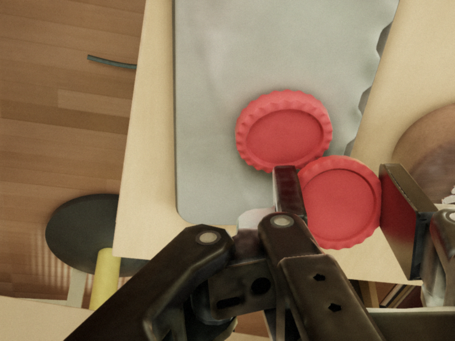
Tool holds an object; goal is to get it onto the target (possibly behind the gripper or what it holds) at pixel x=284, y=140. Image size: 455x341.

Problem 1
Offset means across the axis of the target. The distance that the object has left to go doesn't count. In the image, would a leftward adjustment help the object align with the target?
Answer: Yes

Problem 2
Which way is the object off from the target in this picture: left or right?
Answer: right

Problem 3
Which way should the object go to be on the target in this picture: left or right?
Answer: left

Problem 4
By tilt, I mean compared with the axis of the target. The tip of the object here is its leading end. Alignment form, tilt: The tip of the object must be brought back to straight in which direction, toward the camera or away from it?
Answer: The tip must be brought back 29.1° toward the camera.

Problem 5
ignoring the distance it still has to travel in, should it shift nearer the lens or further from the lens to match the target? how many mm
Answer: nearer the lens, 22.5 mm

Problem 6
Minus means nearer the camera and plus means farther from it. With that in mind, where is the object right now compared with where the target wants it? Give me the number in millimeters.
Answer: +22.5 mm
